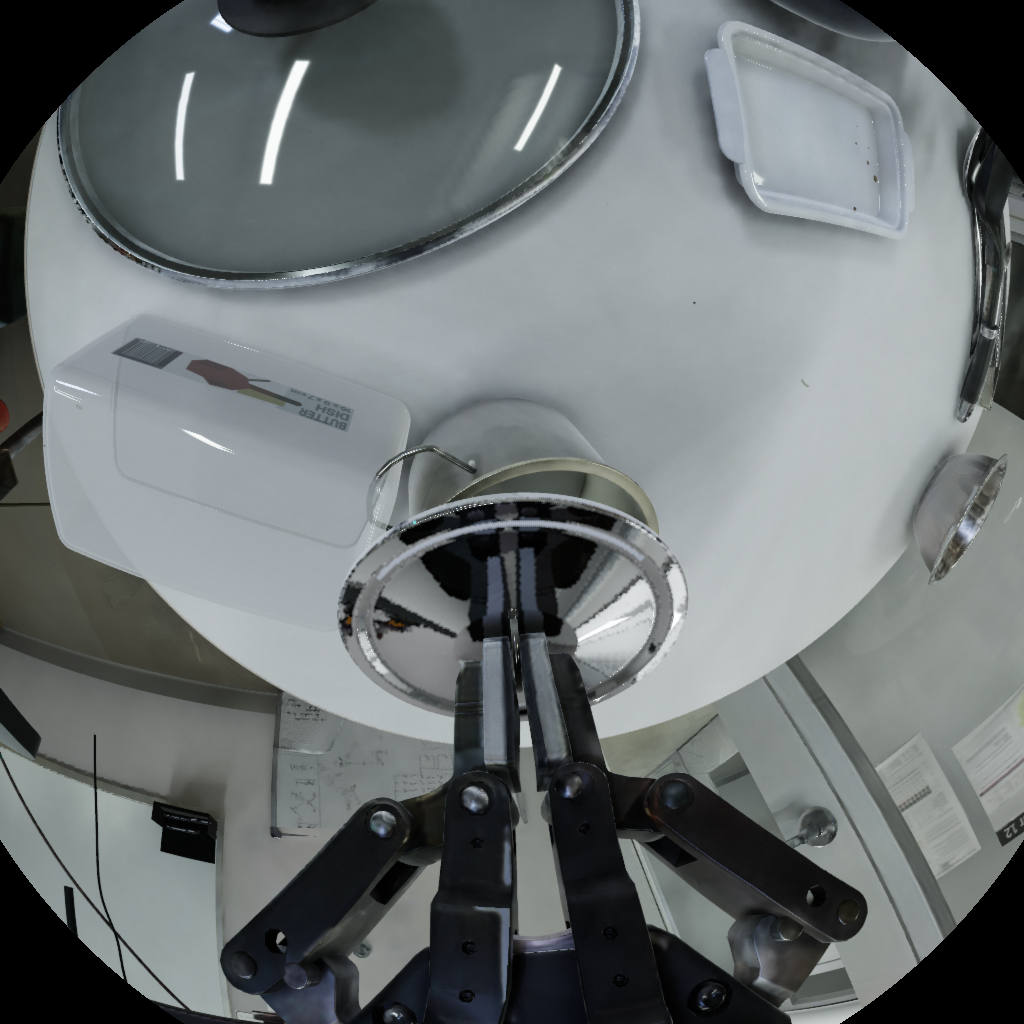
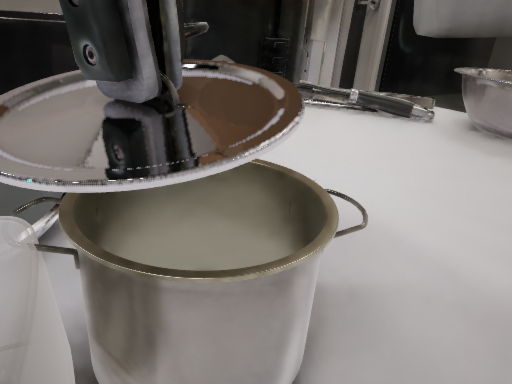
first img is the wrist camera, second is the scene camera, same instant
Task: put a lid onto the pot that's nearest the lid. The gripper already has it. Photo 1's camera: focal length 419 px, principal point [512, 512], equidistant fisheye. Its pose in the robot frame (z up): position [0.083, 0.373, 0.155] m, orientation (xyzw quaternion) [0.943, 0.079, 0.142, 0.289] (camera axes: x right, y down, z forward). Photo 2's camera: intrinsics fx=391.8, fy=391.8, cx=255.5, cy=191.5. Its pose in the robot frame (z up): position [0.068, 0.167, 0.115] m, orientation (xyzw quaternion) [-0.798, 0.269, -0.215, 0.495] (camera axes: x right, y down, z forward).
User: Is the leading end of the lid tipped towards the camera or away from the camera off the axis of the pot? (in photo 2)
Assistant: Away
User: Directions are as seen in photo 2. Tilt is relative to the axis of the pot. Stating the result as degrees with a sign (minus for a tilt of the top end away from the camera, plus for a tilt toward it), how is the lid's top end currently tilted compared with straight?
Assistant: +7°
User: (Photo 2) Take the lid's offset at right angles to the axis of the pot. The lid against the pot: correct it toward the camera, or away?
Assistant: away
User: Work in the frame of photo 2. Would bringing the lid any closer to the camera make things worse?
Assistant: Yes
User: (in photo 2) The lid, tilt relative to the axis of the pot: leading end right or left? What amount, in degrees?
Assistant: Right, 7°
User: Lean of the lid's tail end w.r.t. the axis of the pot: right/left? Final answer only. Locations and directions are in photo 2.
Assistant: Left
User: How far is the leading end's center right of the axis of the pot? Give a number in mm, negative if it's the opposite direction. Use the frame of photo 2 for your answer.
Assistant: -20
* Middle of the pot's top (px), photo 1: [538, 579]
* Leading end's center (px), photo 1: [515, 638]
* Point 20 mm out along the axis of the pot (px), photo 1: [555, 620]
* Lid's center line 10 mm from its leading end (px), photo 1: [517, 667]
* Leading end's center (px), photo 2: [146, 109]
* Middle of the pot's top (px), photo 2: [205, 196]
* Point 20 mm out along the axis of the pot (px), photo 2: [206, 144]
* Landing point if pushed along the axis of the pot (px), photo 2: [149, 200]
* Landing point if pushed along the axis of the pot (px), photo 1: [493, 564]
